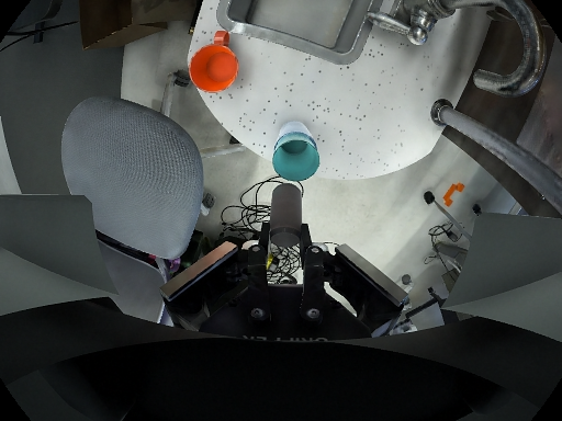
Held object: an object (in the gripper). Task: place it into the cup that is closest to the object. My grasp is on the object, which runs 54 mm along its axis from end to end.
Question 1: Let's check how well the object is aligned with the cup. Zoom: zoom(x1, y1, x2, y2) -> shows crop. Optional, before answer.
zoom(210, 80, 380, 250)
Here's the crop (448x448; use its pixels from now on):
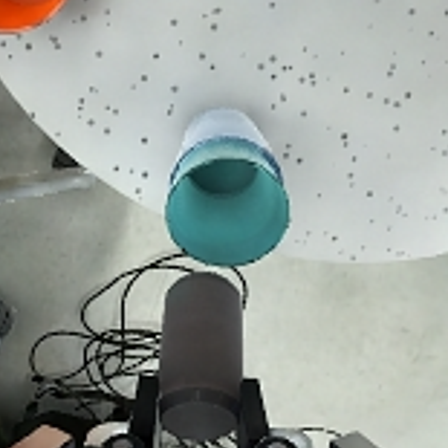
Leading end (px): (203, 294)
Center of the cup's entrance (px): (227, 215)
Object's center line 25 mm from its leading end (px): (201, 348)
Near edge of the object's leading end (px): (201, 269)
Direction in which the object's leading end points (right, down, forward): [0.05, -0.78, 0.63]
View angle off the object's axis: 46°

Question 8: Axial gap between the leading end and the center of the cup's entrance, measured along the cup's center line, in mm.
Unclear at this size: probably 12 to 36 mm. A closer look would settle it.
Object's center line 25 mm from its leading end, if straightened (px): (204, 336)
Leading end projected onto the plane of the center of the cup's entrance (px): (203, 257)

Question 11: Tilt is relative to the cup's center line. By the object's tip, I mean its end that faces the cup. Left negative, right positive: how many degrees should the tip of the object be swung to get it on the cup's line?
-3°

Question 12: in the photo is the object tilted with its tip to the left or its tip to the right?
right

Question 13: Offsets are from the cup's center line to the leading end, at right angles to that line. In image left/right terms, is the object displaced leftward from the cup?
Yes

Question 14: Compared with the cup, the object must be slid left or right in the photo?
Right

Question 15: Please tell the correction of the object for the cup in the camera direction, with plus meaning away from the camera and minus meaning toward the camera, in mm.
-18.2 mm

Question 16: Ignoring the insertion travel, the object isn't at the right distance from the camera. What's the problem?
It's too far from the camera.

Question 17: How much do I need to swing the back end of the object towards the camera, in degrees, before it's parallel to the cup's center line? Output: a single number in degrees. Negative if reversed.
+13
